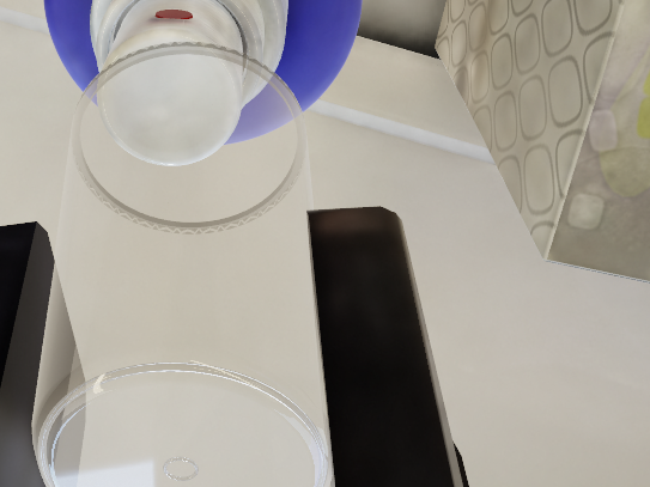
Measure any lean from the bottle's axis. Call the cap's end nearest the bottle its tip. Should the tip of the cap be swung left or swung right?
It should be swung right.
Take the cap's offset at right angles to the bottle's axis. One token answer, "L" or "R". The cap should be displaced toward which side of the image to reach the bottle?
L
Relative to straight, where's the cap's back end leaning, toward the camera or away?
It's leaning away from the camera.
